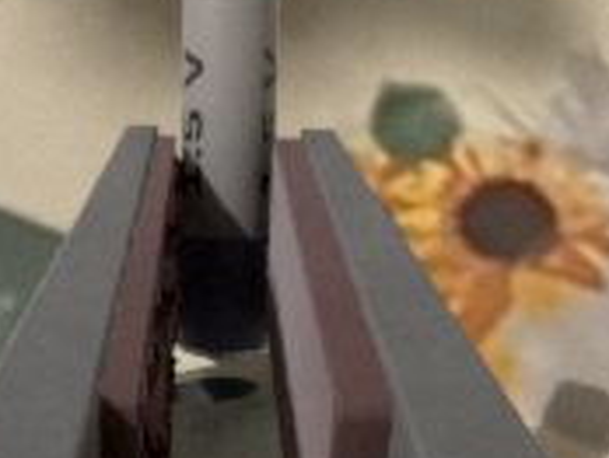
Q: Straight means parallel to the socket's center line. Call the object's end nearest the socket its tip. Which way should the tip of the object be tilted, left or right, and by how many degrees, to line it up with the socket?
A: Right, 5 degrees

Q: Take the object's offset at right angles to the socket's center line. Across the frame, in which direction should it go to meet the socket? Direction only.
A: left

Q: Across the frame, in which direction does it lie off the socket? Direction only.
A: right

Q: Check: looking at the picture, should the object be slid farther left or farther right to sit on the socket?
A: Farther left
